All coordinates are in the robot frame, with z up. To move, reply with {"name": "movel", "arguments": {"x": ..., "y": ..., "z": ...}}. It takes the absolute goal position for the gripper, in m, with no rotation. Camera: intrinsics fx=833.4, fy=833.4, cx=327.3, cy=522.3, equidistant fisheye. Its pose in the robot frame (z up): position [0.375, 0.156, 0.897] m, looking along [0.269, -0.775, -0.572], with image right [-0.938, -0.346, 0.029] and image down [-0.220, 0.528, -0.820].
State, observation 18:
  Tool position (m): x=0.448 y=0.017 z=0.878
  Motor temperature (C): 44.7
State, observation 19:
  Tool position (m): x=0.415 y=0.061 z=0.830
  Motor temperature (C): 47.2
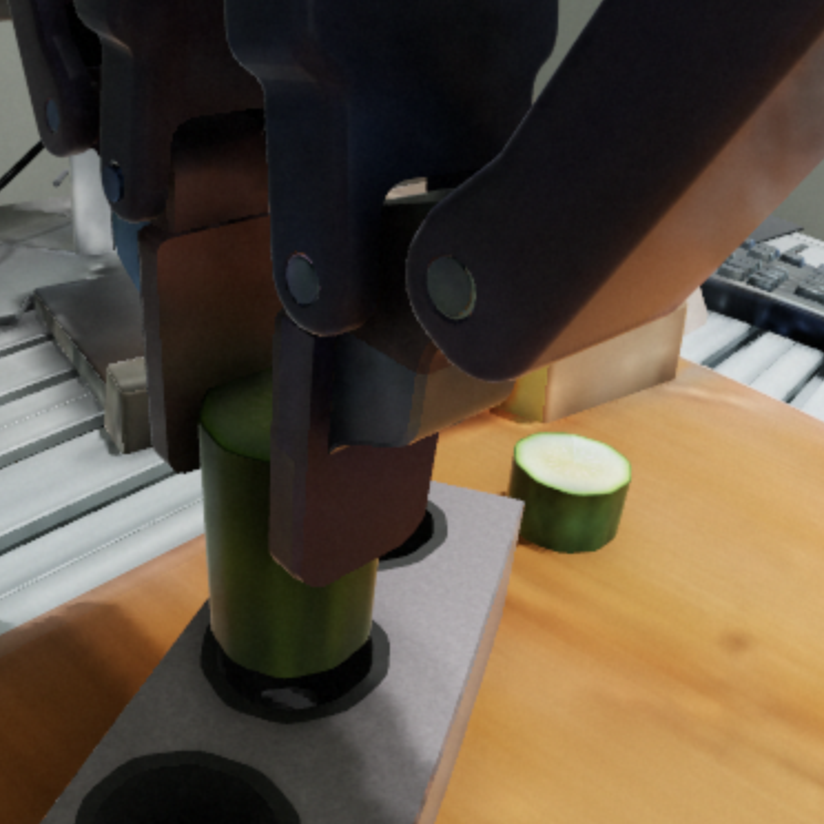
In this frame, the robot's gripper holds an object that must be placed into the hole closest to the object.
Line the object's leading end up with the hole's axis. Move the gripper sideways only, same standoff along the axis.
{"name": "movel", "arguments": {"x": 0.415, "y": 0.059, "z": 0.830}}
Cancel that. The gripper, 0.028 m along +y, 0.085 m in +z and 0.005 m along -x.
{"name": "movel", "arguments": {"x": 0.410, "y": 0.089, "z": 0.915}}
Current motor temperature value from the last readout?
47.2 C
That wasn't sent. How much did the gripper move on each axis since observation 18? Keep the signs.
x=-0.033 y=0.044 z=-0.048
